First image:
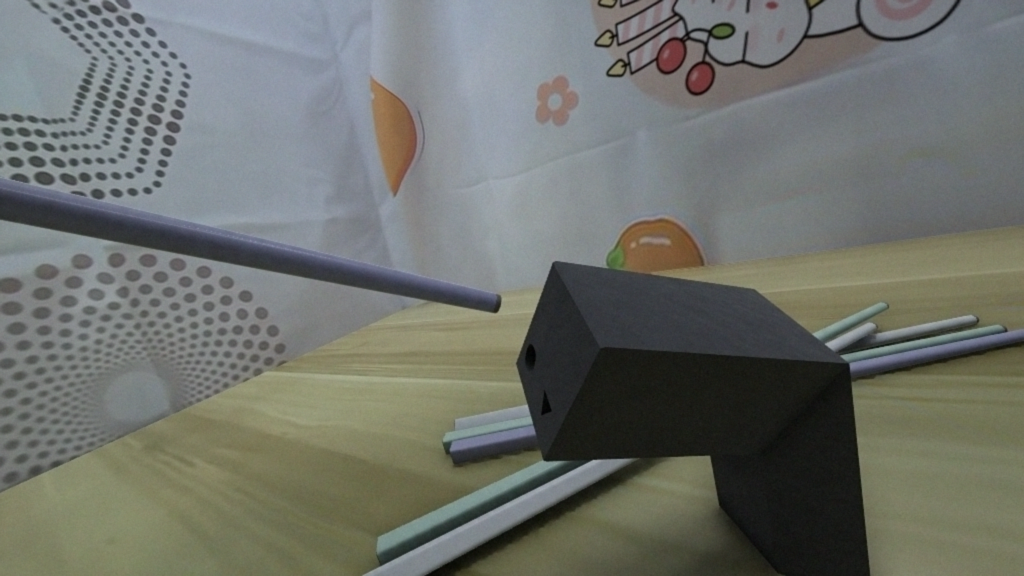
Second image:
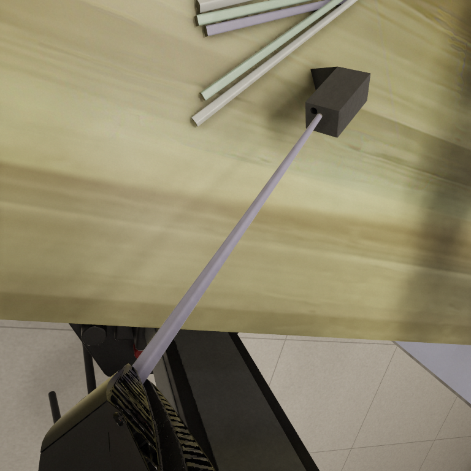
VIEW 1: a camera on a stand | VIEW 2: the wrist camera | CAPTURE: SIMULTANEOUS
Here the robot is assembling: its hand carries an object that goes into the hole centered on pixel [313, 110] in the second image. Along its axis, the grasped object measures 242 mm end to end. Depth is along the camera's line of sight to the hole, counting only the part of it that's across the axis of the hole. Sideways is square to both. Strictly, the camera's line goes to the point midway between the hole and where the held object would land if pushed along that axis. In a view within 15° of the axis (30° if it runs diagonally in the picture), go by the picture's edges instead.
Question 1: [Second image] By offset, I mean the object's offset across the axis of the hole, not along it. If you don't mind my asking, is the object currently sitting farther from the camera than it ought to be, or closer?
closer

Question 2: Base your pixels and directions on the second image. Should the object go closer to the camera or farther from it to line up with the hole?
Farther

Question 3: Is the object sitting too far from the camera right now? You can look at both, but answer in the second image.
No

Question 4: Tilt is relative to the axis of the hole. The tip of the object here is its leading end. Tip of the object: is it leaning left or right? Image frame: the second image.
Left.

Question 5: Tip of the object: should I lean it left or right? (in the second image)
Right.

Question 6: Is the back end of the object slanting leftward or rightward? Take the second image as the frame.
It slants rightward.

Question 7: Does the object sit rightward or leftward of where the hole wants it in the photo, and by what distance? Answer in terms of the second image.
Rightward, 5.8 mm

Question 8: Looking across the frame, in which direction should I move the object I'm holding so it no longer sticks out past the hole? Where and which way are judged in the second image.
To the left.

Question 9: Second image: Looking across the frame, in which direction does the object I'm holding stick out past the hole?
To the right.

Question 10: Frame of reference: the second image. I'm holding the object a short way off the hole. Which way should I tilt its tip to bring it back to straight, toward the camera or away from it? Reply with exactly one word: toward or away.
toward

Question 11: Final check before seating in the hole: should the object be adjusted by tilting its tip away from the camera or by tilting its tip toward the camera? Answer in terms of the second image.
It should be adjusted by tilting its tip 5° toward the camera.
